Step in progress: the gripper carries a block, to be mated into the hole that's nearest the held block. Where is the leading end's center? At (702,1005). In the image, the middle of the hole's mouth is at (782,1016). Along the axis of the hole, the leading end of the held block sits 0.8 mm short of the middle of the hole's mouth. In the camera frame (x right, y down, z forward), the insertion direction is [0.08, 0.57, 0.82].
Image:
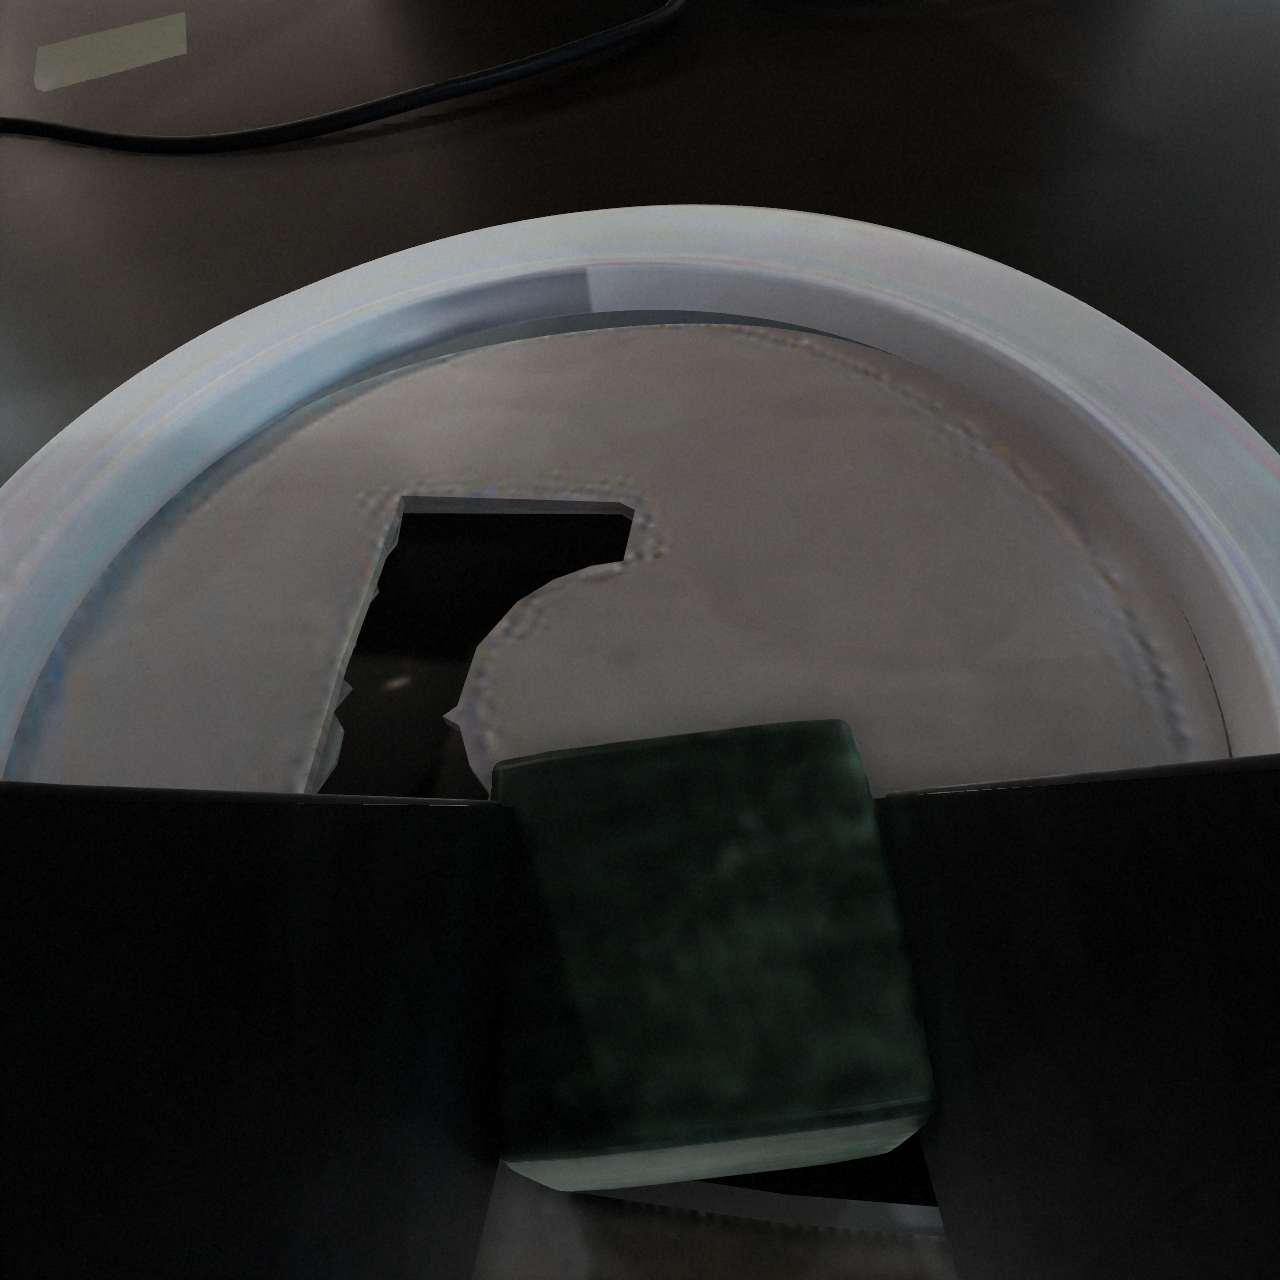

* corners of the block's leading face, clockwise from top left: (543,877), (824,843), (891,1157), (557,1197)
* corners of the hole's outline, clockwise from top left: (612,838), (961,857), (1000,1245), (571,1202)
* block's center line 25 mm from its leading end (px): (693,929)
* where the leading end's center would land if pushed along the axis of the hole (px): (702,1007)
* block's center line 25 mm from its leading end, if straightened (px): (694,918)

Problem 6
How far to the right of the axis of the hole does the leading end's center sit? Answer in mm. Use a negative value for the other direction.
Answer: -7.6

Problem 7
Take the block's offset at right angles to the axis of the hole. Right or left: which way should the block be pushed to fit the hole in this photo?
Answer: It should be pushed to the right.

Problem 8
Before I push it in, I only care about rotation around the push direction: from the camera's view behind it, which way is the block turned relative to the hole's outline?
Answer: Counterclockwise

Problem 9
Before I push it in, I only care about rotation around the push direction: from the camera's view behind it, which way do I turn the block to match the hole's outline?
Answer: Clockwise

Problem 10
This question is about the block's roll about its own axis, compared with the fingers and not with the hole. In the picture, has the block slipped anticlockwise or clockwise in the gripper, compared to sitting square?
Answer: anticlockwise

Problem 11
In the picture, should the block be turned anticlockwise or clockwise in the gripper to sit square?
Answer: clockwise

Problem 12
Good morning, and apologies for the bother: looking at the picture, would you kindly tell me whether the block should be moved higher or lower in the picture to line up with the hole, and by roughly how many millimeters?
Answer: Lower, by 1.0 mm

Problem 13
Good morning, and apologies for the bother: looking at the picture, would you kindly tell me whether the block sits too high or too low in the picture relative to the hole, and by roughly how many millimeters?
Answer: Too high, by 1.0 mm

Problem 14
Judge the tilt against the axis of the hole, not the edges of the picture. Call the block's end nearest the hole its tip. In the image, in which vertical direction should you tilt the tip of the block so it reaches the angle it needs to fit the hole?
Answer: Down

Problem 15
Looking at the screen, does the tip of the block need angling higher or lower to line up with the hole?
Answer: Lower
